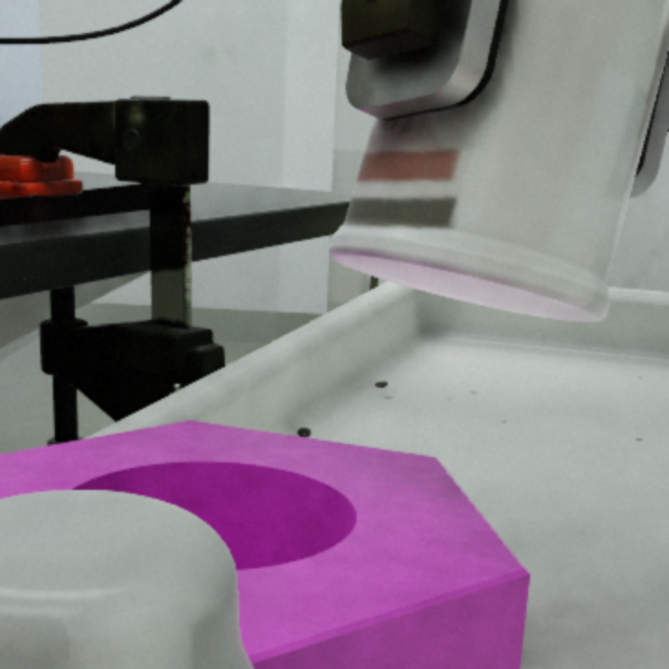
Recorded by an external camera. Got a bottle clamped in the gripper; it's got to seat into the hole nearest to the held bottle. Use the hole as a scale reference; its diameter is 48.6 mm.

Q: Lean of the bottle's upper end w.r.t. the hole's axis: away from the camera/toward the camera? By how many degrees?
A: away, 13.9°
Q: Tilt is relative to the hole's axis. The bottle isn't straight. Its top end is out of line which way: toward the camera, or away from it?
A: away
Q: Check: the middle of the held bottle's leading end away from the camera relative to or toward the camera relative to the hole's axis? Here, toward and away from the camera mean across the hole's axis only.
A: away
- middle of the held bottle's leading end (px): (462, 289)
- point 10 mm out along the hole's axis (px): (205, 450)
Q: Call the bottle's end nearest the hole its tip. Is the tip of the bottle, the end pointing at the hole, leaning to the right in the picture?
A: No
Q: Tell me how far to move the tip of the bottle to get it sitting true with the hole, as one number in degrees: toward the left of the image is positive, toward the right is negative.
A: -12.3°
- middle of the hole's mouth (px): (205, 509)
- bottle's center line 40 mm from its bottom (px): (533, 33)
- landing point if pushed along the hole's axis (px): (445, 497)
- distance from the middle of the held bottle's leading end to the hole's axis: 4.1 cm
